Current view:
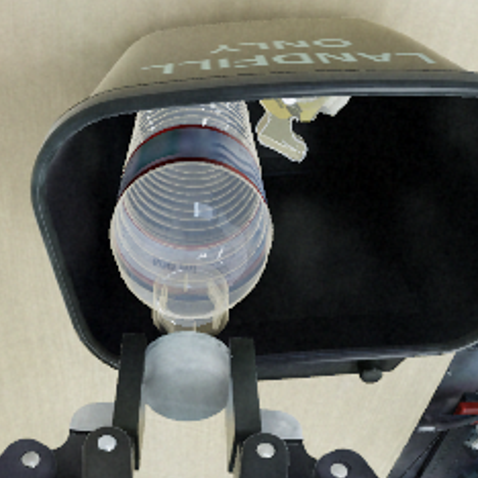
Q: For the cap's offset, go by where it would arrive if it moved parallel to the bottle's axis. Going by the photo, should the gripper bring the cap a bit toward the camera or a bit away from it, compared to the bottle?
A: A bit toward the camera, 3.9 mm.

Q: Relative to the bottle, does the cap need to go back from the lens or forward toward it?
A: Forward toward the lens, 3.9 mm.
